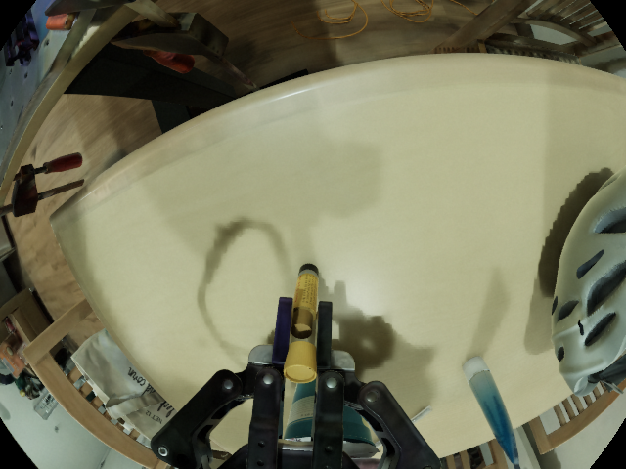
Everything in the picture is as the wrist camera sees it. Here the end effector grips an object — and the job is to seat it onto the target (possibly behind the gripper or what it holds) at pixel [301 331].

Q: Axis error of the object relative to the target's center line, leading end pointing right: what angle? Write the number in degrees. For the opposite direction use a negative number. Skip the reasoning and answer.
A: -1
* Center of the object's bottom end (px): (301, 350)
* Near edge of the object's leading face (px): (303, 340)
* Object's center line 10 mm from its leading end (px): (300, 366)
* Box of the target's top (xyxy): [290, 323, 311, 338]
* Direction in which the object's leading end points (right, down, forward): [0.03, -0.40, 0.92]
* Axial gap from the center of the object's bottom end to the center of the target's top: 13 mm
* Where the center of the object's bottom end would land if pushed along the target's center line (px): (304, 332)
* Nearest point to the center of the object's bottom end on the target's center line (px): (298, 349)
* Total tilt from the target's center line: 2°
